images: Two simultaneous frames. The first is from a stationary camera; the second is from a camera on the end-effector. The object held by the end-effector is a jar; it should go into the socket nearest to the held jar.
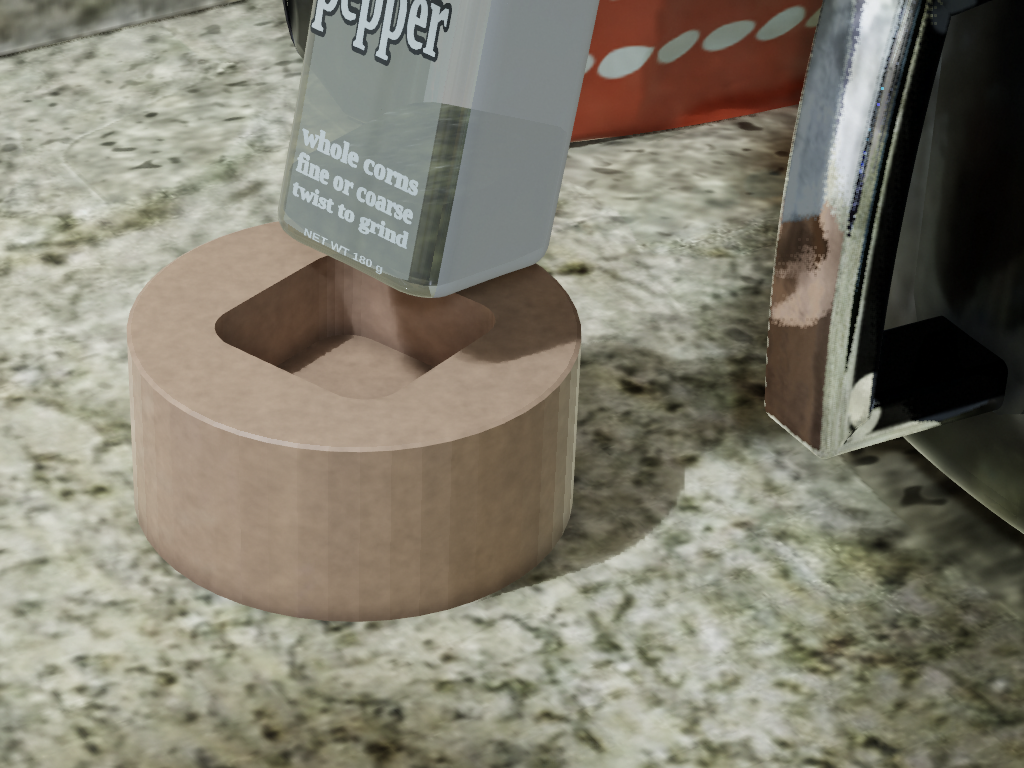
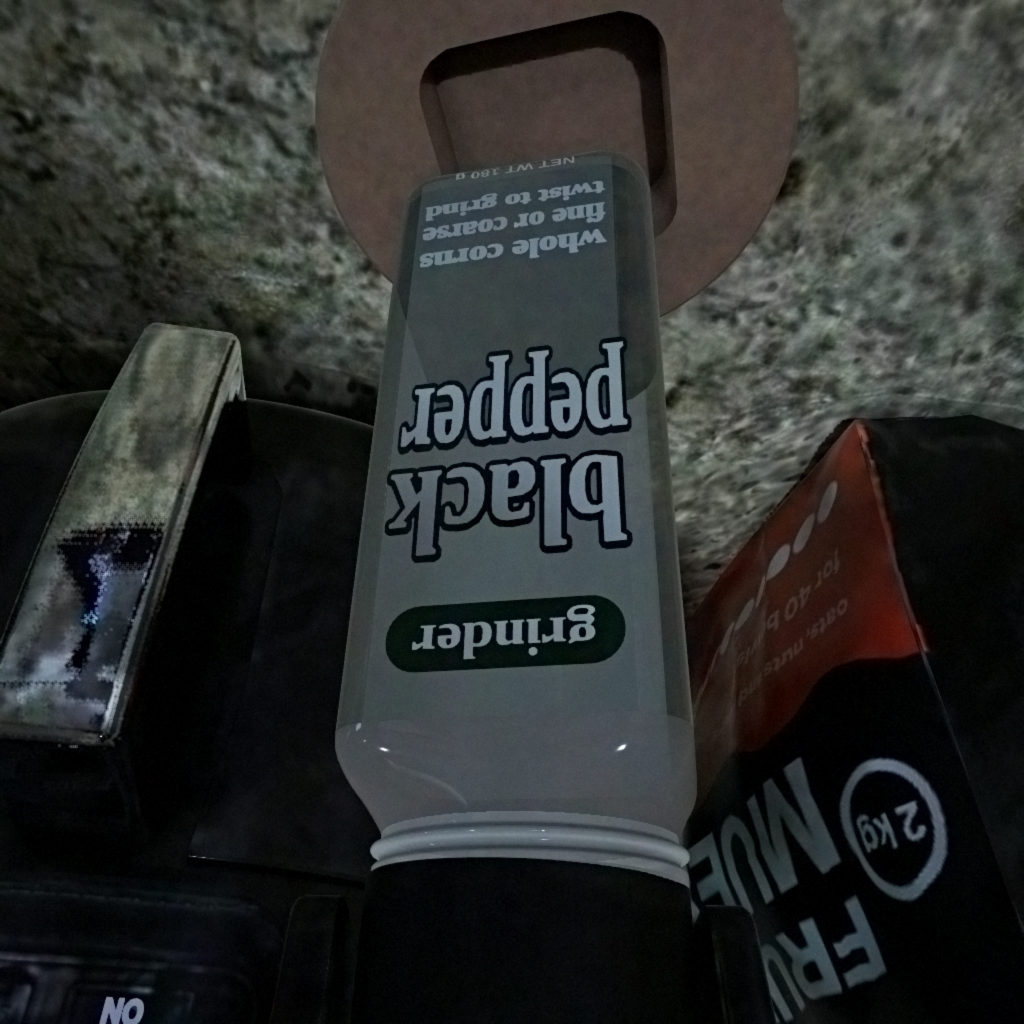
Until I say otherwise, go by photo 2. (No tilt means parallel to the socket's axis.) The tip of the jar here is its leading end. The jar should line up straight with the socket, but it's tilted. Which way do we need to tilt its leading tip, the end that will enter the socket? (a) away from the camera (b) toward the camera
a
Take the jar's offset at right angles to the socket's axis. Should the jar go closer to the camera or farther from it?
Closer
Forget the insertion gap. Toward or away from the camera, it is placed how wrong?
Too far away from the camera
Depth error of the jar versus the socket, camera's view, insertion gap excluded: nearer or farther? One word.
farther
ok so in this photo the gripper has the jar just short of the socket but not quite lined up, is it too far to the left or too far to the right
too far to the left
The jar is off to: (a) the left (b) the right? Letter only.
a
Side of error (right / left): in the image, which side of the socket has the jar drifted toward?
Left
